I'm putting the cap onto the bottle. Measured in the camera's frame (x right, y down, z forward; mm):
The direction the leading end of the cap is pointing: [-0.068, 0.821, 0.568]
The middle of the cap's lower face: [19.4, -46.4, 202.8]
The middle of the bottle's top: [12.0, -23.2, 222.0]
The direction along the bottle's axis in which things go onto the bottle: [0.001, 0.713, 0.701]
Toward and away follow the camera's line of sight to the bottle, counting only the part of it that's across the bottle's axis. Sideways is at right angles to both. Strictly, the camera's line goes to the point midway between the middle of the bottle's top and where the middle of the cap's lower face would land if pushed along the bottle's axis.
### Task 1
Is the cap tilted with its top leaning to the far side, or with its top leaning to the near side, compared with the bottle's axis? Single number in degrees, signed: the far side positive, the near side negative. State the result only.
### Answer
10
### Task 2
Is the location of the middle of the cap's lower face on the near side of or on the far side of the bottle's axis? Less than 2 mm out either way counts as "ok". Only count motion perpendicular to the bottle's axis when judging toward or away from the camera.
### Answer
far side
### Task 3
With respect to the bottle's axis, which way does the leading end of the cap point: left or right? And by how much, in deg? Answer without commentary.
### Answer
3 degrees left
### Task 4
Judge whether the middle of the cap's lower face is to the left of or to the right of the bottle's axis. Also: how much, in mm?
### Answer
7.1 mm right
